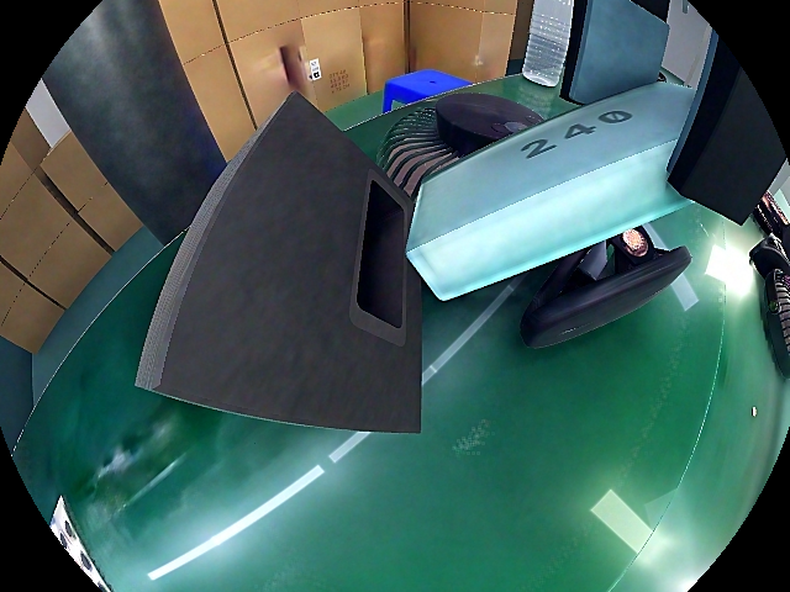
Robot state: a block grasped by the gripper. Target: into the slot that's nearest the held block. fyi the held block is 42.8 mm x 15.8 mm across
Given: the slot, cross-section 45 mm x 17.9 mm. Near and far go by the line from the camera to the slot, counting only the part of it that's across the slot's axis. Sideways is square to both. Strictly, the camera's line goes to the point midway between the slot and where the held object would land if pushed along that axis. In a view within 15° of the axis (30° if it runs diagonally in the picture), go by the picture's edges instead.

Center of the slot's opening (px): (385, 247)
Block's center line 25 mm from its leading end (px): (515, 189)
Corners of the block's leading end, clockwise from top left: (419, 179), (444, 216), (439, 306), (400, 254)
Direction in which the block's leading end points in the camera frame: [-0.81, 0.33, 0.48]
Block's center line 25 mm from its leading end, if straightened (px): (517, 195)
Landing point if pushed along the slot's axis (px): (386, 247)
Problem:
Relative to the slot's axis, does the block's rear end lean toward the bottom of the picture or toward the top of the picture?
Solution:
Up
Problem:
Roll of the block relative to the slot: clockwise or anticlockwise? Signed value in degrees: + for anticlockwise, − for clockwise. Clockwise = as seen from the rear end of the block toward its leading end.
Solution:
-19.4
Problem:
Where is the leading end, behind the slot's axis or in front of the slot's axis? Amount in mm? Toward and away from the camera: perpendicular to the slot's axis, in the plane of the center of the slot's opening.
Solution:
0.1 mm behind
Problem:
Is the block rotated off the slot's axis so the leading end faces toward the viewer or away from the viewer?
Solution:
Toward
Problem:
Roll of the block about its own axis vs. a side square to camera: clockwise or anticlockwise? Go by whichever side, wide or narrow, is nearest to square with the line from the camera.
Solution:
Anticlockwise
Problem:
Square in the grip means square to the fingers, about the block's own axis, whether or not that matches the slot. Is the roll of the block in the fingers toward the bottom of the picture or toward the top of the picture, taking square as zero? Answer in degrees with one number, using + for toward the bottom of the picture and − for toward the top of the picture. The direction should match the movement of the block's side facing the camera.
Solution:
-11.0
